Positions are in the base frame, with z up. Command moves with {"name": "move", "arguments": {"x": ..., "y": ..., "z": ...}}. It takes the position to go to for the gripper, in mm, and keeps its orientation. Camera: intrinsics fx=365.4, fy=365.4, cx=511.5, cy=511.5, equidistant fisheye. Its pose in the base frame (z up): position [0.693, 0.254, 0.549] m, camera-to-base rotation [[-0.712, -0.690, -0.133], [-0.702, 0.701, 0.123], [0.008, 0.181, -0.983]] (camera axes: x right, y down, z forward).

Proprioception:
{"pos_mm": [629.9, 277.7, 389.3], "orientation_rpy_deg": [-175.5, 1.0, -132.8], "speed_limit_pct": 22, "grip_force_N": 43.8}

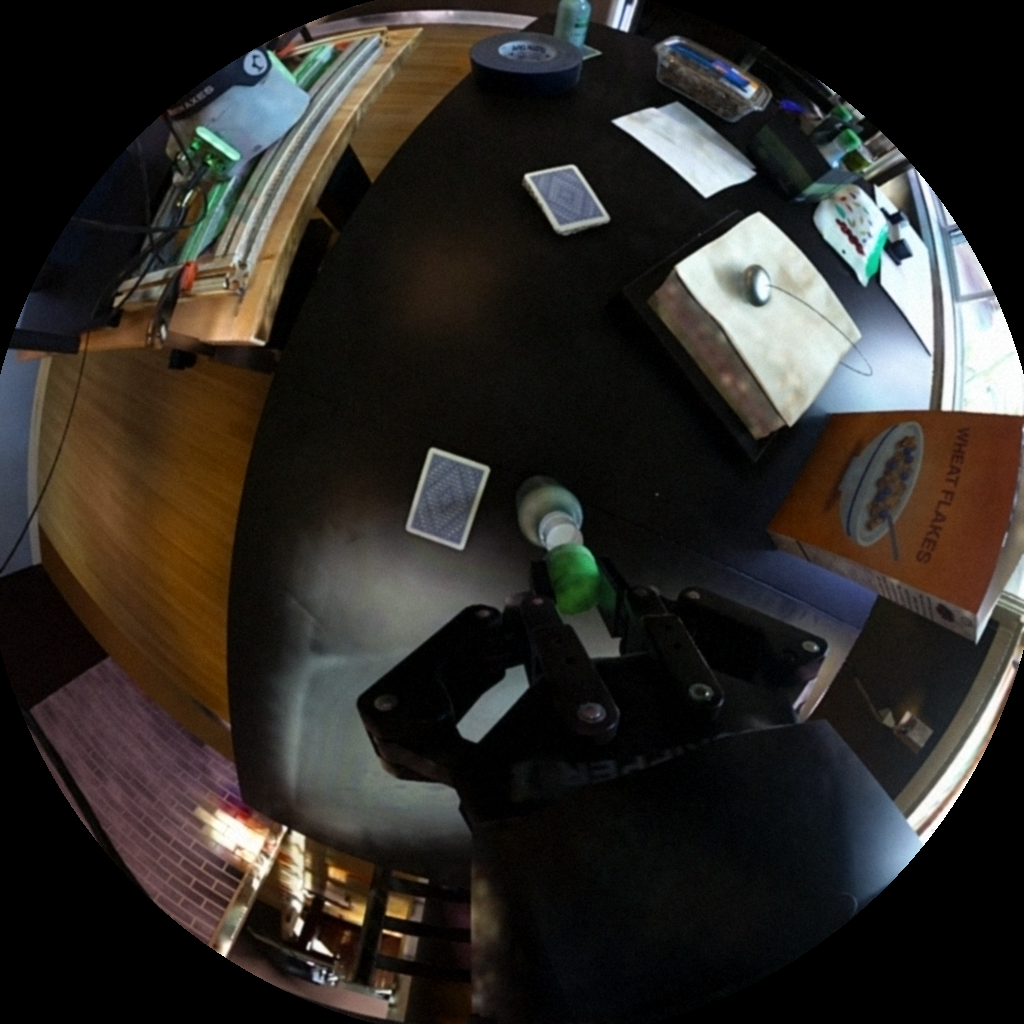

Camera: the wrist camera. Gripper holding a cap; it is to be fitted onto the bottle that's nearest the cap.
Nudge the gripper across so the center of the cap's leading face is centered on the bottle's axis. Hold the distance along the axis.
{"name": "move", "arguments": {"x": 629.7, "y": 273.4, "z": 389.3}}
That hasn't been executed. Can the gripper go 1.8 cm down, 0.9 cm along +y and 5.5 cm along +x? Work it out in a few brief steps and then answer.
Now at [629.9, 277.7, 389.3]
Move by [55.0, 9.0, -18.0]
x: 629.9 + 55.0 = 684.9
y: 277.7 + 9.0 = 286.7
z: 389.3 - 18.0 = 371.3
Final answer: {"name": "move", "arguments": {"x": 684.9, "y": 286.7, "z": 371.3}}
